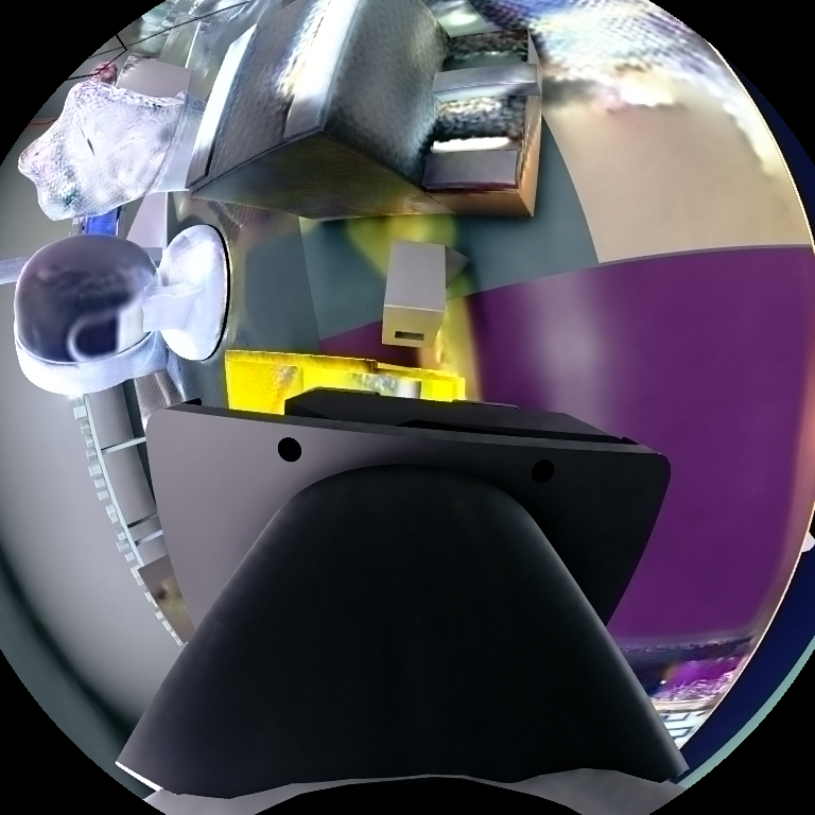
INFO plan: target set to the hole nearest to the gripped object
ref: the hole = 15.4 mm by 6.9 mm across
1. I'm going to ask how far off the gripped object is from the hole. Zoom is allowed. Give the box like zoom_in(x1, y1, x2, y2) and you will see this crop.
zoom_in(340, 280, 460, 400)
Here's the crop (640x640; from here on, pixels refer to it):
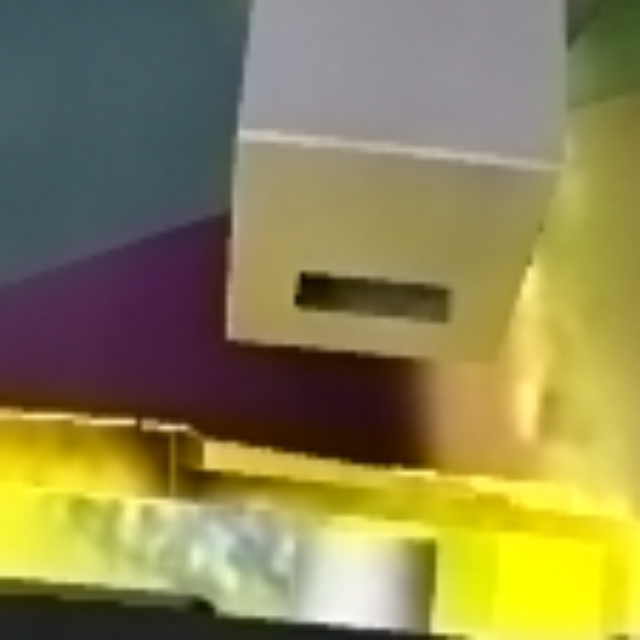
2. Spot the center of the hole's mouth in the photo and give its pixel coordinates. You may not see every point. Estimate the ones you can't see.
[376, 298]
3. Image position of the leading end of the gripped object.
[367, 542]
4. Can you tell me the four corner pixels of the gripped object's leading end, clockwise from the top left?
[295, 529], [439, 540], [437, 554], [297, 543]
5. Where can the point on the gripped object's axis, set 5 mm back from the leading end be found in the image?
[362, 594]
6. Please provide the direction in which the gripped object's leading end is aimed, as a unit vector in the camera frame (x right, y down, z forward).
[0.08, -0.97, 0.21]
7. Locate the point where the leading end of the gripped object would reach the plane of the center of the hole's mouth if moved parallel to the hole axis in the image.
[381, 319]
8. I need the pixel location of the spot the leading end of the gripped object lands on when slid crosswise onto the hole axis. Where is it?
[362, 523]
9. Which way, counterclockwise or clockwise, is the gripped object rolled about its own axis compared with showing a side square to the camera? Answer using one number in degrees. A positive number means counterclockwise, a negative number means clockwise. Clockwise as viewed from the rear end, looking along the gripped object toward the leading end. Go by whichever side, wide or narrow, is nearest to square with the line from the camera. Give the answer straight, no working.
1
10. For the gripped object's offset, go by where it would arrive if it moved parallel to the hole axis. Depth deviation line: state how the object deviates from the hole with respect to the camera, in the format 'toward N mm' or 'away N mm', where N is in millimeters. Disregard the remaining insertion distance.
away 4 mm
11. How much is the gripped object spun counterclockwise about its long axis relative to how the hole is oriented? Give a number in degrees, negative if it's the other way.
5
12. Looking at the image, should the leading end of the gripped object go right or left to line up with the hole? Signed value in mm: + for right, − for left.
-1
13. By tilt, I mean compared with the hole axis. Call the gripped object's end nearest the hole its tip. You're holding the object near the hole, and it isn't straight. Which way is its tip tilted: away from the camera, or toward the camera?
toward
